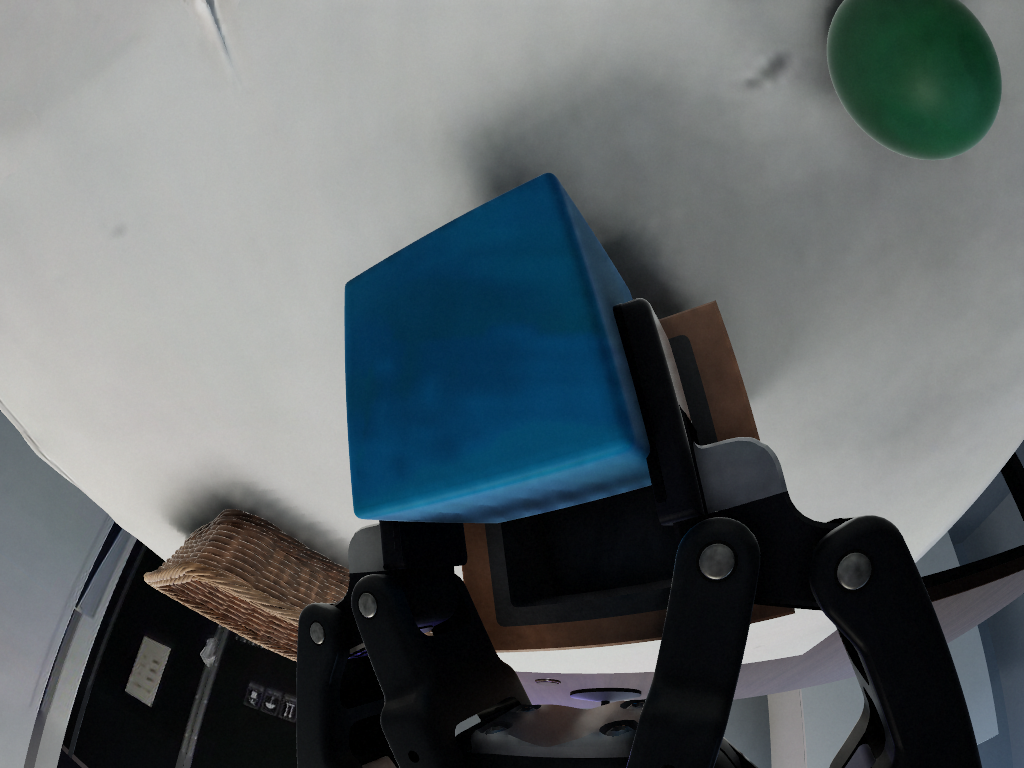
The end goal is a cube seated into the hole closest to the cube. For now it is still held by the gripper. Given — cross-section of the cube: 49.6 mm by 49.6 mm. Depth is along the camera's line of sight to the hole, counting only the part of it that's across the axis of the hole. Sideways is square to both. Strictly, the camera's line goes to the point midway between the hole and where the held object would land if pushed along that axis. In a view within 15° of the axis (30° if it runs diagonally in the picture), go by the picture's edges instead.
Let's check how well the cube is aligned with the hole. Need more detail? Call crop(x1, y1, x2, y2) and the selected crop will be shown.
crop(330, 120, 890, 680)
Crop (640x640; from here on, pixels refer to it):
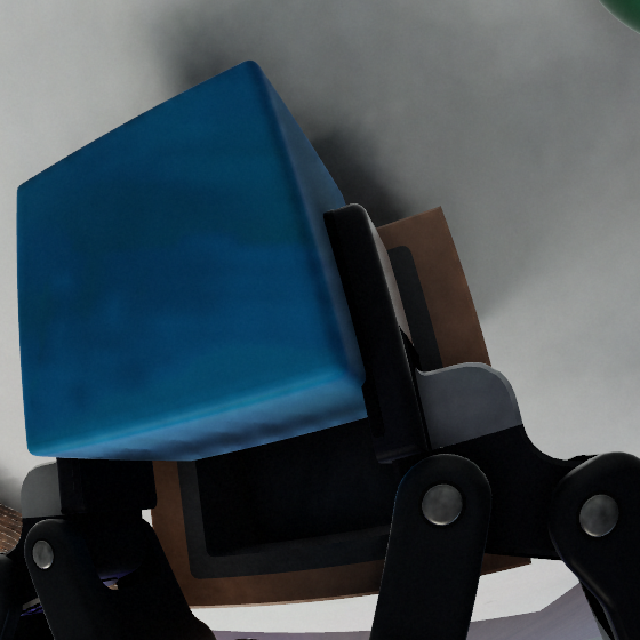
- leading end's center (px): (267, 327)
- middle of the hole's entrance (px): (301, 421)
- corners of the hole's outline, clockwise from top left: (180, 336), (393, 270), (449, 521), (207, 557)
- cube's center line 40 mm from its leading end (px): (169, 273)
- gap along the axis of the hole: 2.8 mm
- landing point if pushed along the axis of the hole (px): (271, 330)
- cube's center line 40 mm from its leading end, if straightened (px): (168, 265)
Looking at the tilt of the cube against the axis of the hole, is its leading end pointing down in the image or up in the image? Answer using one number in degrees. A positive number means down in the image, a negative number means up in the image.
-1
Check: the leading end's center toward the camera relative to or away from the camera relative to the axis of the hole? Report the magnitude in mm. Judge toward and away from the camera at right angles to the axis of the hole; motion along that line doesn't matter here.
away, 15.5 mm
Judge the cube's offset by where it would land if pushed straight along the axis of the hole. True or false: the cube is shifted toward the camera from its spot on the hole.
False
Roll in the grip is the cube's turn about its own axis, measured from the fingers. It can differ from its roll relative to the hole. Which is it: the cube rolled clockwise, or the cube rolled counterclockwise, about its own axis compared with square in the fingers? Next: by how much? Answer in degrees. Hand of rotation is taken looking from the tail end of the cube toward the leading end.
counterclockwise, 1°
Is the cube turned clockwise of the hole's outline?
No.
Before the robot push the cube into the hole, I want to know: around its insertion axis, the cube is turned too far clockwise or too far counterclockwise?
Too far counterclockwise
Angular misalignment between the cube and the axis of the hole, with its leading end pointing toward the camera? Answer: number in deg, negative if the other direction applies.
-1
